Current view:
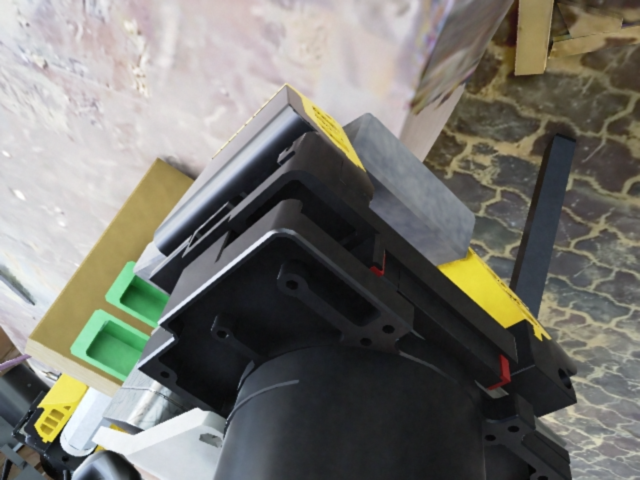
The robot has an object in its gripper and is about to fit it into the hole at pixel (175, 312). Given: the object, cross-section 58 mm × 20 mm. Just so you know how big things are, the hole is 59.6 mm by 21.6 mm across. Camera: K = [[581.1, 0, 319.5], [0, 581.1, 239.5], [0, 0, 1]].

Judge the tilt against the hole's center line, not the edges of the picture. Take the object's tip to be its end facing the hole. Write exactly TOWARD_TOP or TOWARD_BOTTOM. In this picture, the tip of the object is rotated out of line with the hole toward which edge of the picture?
TOWARD_TOP

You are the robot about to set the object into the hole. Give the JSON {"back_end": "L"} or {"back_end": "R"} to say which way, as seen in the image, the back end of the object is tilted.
{"back_end": "R"}

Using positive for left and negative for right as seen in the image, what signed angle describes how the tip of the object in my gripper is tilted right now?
11°

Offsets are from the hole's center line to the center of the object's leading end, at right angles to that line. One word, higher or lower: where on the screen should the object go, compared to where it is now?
lower

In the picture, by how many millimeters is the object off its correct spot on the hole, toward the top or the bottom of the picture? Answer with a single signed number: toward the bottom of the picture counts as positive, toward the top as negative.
-11.9 mm
